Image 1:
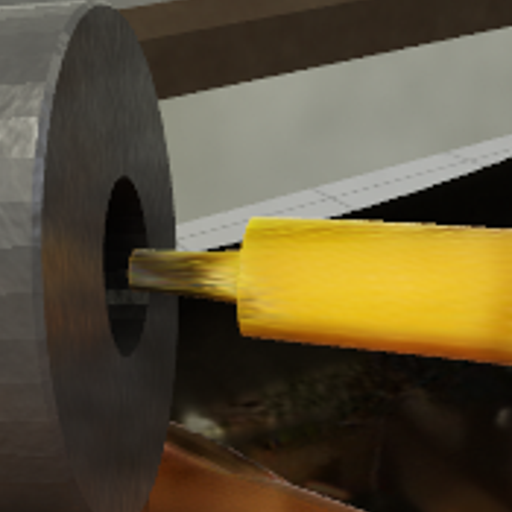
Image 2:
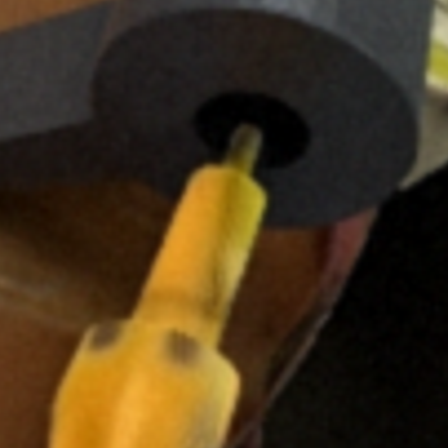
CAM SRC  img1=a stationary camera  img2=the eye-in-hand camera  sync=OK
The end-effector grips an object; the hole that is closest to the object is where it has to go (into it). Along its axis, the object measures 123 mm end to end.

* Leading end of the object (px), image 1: (134, 270)
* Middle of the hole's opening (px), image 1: (128, 268)
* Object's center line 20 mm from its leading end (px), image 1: (346, 283)
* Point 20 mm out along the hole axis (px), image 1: (340, 262)
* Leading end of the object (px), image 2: (248, 134)
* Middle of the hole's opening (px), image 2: (251, 132)
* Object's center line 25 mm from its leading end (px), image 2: (199, 270)
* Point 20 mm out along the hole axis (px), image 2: (227, 242)
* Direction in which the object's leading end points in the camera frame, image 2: [0.27, -0.82, 0.51]
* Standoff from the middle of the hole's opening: 0.6 mm
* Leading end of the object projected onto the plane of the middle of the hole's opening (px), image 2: (249, 131)
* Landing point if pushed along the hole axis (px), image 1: (128, 270)

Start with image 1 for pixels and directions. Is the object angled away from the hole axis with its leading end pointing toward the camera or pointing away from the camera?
Away

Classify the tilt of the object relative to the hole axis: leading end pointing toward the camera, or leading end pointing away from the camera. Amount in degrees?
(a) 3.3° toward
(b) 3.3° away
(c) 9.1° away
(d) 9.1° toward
b

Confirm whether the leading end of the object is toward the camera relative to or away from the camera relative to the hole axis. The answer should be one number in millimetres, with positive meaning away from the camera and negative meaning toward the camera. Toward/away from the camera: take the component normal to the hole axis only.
-0.2
